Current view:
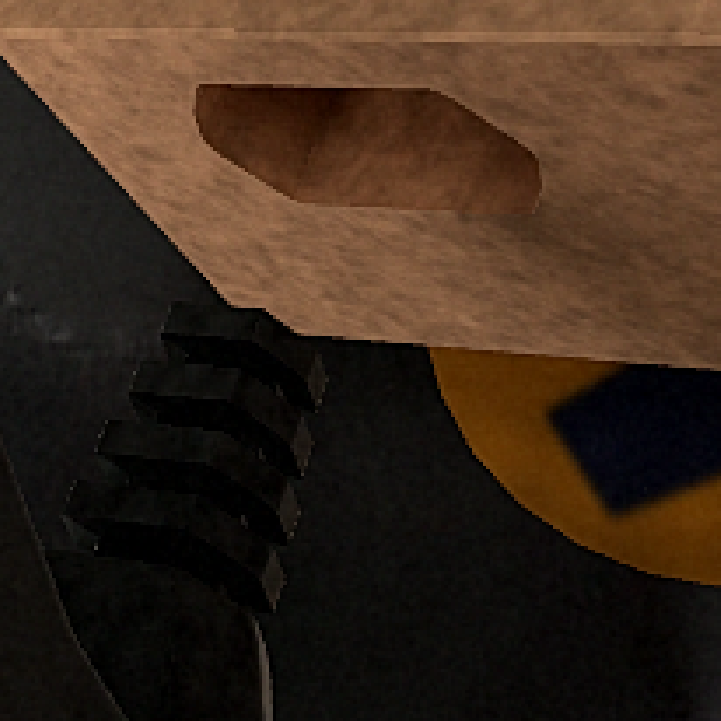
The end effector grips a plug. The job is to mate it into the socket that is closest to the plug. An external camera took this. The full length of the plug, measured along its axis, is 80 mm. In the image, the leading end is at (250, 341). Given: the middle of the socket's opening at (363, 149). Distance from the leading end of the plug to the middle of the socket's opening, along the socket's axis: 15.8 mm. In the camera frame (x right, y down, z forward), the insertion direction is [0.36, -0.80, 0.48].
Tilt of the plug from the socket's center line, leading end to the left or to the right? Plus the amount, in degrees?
0 degrees
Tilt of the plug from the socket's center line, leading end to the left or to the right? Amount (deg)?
0 degrees
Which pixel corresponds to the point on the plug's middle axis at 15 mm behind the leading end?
(171, 552)
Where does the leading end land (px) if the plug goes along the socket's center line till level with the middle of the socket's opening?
(326, 136)
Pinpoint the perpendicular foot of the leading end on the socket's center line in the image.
(288, 355)
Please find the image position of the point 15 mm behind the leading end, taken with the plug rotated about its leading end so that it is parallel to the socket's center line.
(170, 552)
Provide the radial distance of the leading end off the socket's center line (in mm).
3
